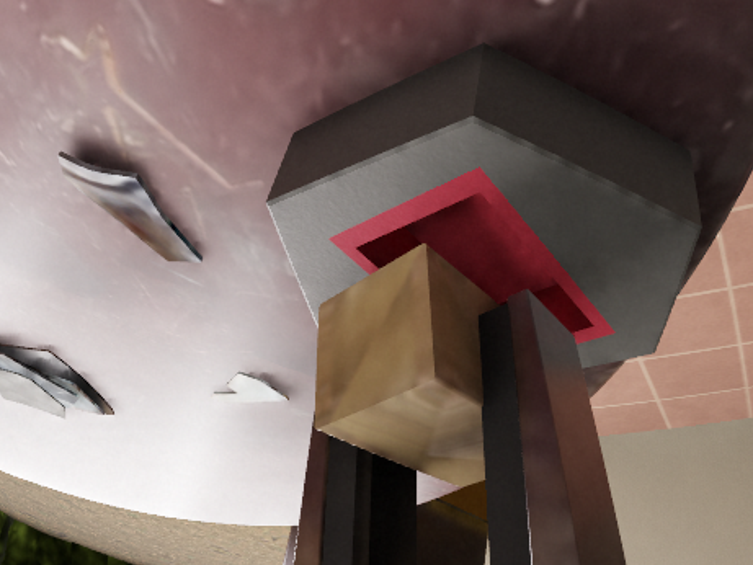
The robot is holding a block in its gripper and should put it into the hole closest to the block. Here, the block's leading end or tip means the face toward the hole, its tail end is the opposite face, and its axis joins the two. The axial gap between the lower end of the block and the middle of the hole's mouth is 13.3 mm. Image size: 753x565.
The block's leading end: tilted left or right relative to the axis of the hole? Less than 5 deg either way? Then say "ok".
left

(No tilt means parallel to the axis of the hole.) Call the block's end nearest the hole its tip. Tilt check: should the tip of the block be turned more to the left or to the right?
right

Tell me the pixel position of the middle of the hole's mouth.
(480, 289)

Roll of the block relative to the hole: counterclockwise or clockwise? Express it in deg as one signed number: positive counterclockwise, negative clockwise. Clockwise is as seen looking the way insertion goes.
0

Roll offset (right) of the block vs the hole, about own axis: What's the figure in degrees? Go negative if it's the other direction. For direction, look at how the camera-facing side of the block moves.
0

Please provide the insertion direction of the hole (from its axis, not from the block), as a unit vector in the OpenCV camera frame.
[0.14, -0.75, 0.64]

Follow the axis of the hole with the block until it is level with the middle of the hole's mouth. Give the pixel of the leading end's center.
(448, 277)

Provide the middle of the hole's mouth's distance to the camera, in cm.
16.0 cm

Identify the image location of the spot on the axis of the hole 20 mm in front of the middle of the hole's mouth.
(471, 364)

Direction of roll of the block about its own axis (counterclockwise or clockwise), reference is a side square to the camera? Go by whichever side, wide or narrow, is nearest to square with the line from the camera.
counterclockwise

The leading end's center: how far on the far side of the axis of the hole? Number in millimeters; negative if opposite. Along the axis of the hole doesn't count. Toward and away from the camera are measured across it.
-3.5

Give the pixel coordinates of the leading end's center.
(440, 325)

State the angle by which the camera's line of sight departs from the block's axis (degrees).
59 deg

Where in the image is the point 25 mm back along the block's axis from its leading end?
(448, 429)

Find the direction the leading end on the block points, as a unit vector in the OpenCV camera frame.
[-0.06, -0.75, 0.66]

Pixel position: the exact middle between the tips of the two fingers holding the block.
(443, 363)
